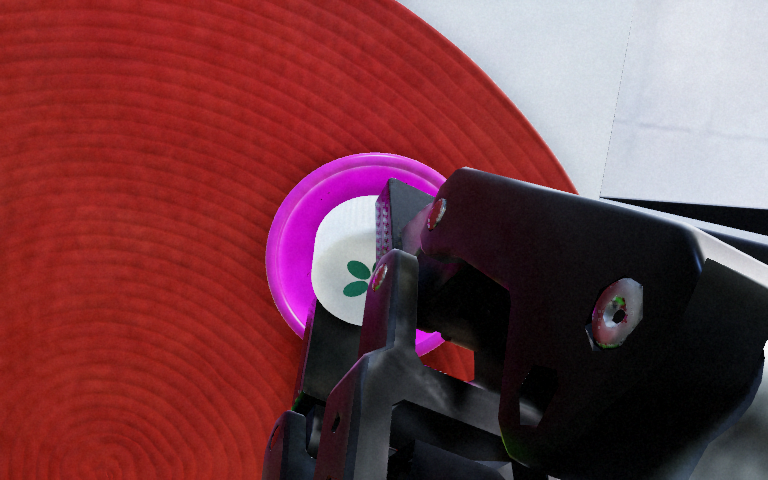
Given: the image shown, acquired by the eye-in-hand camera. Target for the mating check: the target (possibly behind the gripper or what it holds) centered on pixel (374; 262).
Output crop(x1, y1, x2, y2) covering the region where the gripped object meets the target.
crop(210, 40, 580, 410)
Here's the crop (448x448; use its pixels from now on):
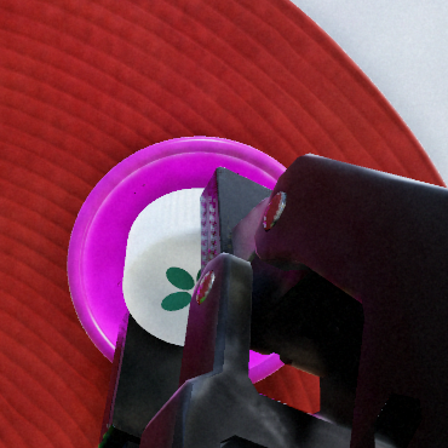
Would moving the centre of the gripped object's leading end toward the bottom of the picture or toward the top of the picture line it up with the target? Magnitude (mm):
6.3 mm down
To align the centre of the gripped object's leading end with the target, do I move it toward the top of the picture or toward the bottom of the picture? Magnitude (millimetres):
6.3 mm down
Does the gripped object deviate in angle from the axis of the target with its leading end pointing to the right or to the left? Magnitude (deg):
0.7 degrees left
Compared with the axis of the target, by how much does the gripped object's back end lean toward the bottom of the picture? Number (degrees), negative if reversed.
24.4
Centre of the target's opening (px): (199, 269)
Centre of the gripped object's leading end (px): (197, 247)
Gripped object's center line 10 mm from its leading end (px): (197, 274)
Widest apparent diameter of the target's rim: 239 px
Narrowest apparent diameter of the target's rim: 232 px
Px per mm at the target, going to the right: 4.5
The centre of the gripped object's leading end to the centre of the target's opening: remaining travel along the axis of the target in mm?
Can't tell exactly from nearly end-on: probably 0 to 18 mm. A look from the side would settle it.
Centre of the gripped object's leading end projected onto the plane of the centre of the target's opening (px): (197, 242)
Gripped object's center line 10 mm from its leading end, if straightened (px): (196, 255)
